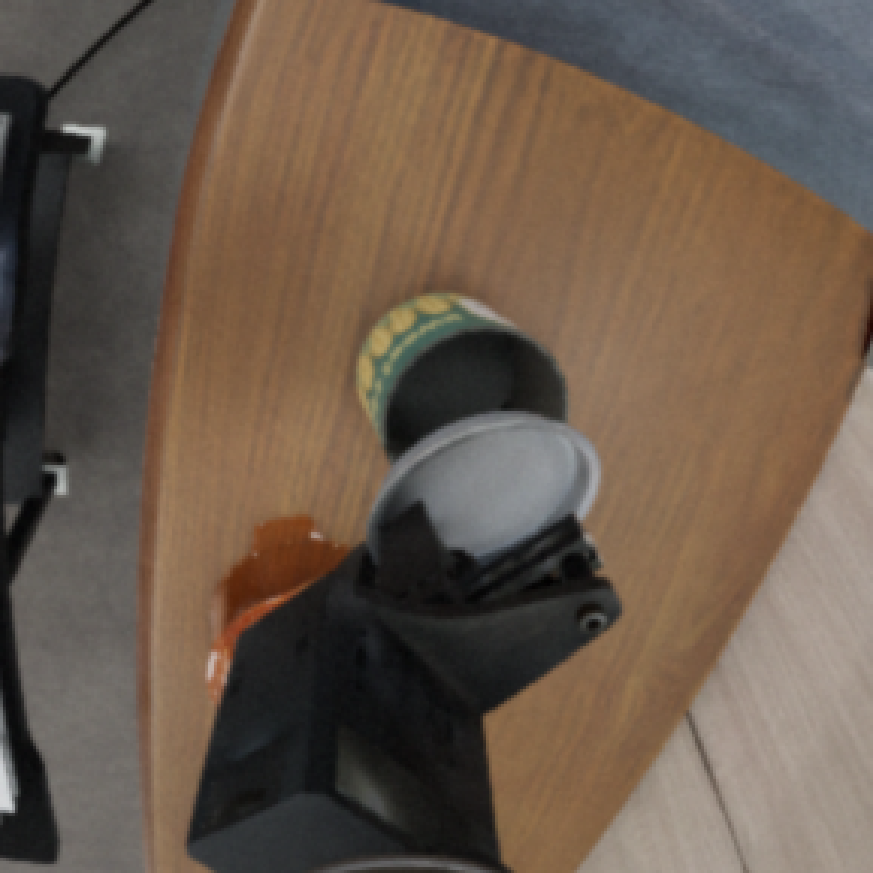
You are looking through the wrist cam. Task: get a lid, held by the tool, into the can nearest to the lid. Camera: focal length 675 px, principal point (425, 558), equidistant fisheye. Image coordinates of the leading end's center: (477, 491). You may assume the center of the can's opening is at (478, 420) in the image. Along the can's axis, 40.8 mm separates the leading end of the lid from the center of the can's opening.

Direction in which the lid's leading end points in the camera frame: [-0.28, -0.78, 0.55]
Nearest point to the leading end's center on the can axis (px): (522, 474)
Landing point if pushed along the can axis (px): (440, 434)
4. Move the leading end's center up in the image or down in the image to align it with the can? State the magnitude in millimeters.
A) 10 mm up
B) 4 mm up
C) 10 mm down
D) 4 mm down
B
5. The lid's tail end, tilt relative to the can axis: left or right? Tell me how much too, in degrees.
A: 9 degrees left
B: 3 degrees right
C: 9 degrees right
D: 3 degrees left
B
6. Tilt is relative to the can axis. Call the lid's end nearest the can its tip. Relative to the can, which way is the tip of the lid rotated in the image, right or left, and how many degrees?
Left, 3 degrees
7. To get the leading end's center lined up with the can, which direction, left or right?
Right
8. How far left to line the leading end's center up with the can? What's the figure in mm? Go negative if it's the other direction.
-13
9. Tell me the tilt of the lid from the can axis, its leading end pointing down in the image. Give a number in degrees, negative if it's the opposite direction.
-20
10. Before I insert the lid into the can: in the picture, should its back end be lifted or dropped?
Lifted
